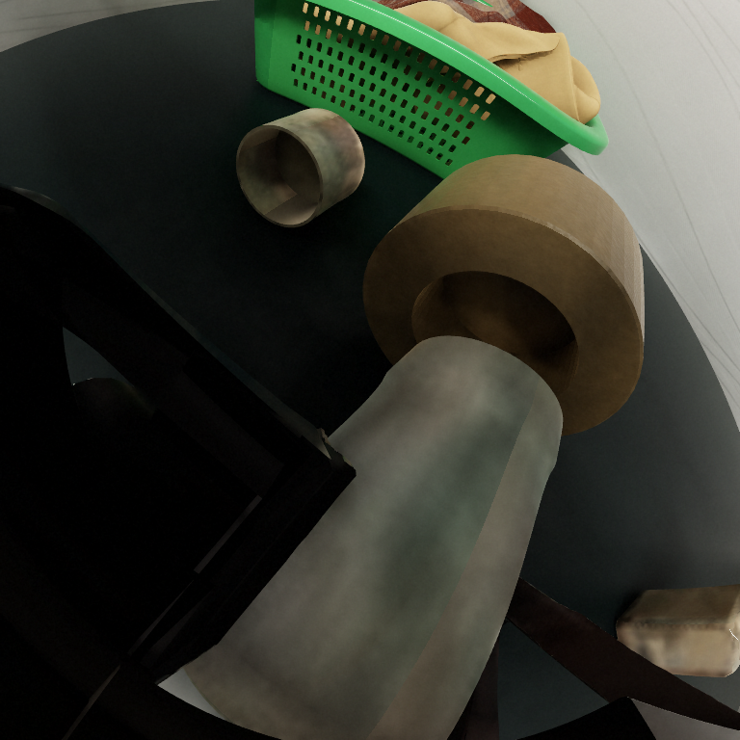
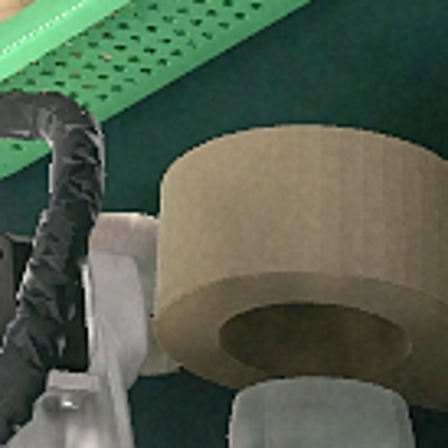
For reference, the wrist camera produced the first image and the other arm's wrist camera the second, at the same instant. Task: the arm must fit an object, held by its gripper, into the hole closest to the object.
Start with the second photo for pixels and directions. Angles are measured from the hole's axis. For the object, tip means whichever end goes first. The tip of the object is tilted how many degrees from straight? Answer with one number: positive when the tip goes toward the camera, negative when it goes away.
+4°
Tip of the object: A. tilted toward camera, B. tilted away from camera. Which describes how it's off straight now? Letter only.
A
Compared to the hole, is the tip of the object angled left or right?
Left.
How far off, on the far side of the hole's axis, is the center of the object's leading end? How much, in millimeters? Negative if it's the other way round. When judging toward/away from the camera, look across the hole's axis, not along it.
-3.2
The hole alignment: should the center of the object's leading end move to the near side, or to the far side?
far side
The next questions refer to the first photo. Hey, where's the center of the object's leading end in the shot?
(481, 400)
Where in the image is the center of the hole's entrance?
(491, 347)
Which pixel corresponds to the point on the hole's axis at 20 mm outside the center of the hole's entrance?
(467, 397)
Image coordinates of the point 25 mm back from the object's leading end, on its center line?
(436, 478)
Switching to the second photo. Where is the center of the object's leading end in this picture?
(319, 403)
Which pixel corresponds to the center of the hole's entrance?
(314, 342)
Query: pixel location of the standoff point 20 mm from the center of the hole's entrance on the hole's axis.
(313, 411)
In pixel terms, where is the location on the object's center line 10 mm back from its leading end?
(320, 440)
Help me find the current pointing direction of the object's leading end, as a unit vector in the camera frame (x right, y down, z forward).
[0.07, -0.85, 0.52]
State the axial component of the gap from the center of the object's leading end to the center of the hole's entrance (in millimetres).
19.1 mm
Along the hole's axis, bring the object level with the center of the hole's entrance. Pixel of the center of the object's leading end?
(320, 337)
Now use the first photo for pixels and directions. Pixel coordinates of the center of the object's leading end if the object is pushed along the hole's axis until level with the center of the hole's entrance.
(502, 352)
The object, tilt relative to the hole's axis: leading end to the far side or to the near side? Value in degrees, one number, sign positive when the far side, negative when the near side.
-4
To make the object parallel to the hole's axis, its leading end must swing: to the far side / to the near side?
far side
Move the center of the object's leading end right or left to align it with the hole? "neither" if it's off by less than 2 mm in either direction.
left
